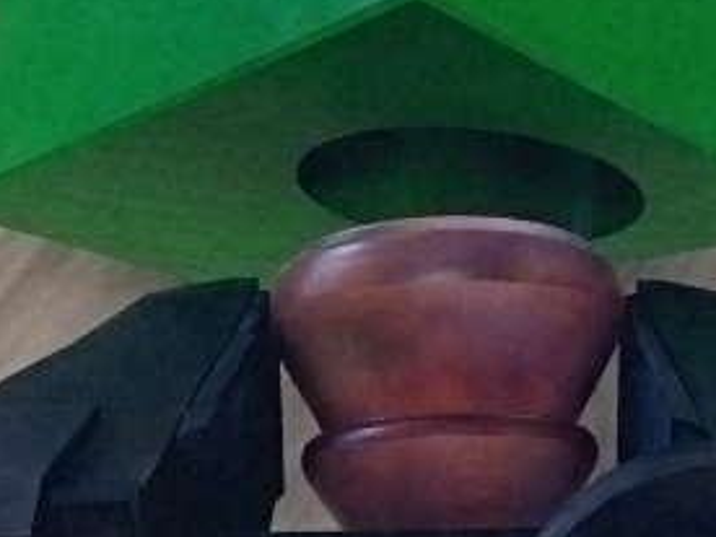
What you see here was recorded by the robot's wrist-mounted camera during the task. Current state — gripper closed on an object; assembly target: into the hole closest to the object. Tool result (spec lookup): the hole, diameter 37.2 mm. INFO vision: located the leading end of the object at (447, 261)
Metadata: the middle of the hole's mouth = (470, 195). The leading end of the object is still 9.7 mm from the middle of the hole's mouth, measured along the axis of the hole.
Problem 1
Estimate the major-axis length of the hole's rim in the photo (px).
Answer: 351 px
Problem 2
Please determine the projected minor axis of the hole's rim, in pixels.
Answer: 118 px
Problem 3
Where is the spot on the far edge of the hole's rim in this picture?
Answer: (464, 246)
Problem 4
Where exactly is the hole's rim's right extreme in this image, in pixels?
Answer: (642, 212)
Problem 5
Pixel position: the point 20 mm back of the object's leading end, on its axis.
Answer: (451, 466)
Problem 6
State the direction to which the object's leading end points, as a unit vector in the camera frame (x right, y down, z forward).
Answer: [-0.04, -0.94, 0.33]
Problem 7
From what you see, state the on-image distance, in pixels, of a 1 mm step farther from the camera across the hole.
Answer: 3.1
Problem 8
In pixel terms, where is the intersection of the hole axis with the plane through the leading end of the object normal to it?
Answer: (462, 282)
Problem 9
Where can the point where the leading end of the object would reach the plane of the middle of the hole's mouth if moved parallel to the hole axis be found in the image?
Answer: (456, 169)
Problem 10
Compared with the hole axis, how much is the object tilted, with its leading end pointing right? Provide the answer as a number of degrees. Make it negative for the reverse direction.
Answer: -7
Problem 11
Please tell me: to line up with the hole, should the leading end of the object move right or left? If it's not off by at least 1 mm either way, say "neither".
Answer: Right
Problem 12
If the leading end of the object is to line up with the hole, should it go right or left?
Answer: Right
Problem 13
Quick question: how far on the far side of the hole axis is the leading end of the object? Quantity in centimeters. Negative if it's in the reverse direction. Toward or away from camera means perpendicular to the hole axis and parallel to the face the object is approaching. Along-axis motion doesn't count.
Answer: -0.7
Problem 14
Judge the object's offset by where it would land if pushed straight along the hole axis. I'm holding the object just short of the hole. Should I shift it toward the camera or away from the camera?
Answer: I should shift it away from the camera.
